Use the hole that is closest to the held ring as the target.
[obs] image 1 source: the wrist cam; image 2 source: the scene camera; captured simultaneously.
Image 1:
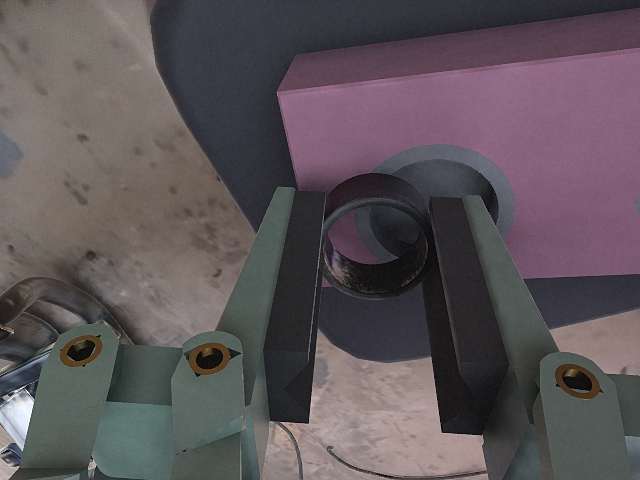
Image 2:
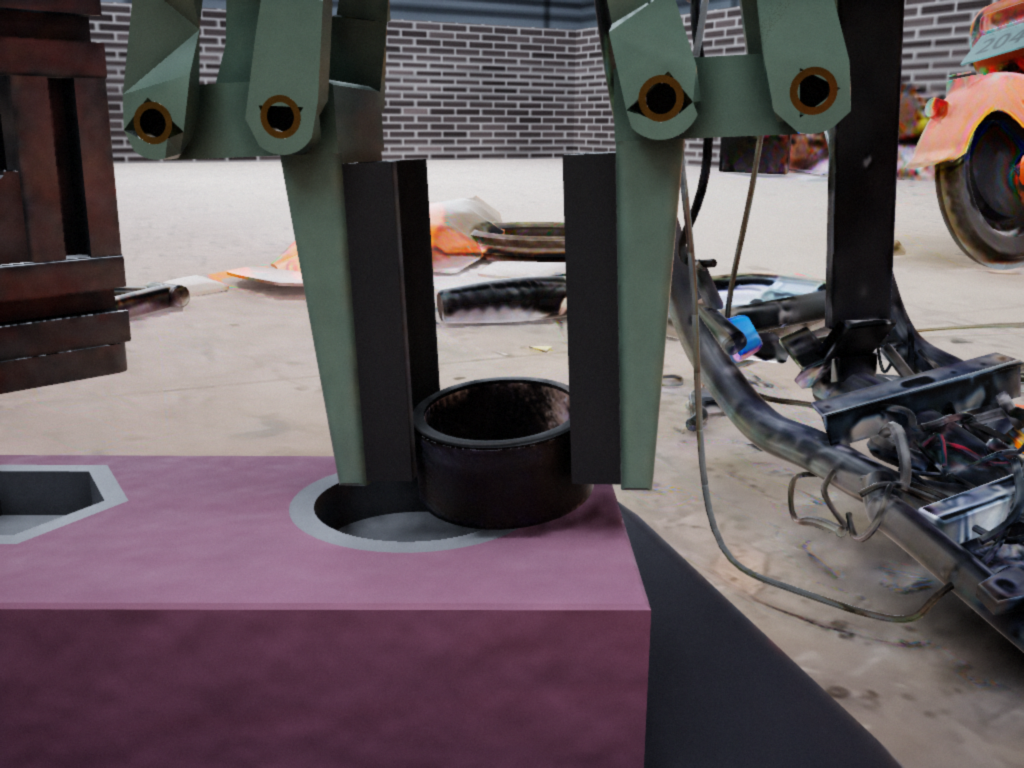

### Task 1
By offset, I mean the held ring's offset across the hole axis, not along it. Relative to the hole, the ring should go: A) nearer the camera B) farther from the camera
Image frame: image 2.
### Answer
B
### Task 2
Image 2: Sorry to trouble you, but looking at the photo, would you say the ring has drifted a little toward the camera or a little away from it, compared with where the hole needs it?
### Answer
toward
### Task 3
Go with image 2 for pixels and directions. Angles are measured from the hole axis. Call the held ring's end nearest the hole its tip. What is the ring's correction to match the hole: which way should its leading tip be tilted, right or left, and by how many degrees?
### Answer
Left, 5 degrees
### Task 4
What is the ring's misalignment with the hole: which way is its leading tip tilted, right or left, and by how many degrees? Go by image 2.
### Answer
Right, 5 degrees
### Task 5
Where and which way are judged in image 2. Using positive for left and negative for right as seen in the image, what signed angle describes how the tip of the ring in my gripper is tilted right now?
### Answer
-5°
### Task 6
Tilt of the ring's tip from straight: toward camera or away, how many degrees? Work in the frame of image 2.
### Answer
Away, 7°
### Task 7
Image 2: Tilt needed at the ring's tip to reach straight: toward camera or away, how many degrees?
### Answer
Toward, 7°
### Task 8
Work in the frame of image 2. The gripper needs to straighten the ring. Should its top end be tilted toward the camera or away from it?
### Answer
away
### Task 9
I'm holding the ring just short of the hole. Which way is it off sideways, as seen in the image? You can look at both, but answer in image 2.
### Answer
Right.
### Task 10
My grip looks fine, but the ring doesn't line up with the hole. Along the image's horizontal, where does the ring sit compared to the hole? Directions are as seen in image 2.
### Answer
To the right of it.
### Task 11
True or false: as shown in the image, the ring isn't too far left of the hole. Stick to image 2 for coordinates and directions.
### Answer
True
